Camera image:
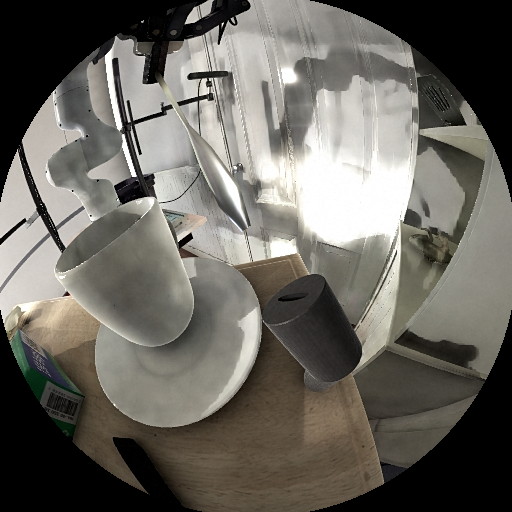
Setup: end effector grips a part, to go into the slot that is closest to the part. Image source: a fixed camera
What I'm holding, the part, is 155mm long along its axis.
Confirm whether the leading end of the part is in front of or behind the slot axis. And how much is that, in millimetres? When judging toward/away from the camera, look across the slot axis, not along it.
behind, 1 mm
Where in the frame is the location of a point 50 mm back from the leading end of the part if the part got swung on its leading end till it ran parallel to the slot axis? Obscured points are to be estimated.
[184, 145]
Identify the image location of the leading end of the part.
[246, 228]
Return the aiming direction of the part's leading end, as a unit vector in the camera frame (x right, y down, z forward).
[0.49, 0.87, 0.06]
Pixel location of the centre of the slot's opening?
[292, 297]
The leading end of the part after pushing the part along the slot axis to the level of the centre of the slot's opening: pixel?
[293, 294]
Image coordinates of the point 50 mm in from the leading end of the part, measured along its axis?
[196, 142]
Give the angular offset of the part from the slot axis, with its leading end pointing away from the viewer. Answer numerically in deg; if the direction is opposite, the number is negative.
-4.4
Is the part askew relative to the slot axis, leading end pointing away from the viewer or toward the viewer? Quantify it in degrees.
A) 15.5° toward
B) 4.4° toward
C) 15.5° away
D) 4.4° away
B
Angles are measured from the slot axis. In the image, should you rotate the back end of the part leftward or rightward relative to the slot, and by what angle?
Leftward, 6.7°
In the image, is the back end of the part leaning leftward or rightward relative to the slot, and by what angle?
Rightward, 6.7°
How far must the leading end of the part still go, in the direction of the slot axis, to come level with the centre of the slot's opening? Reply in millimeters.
36 mm
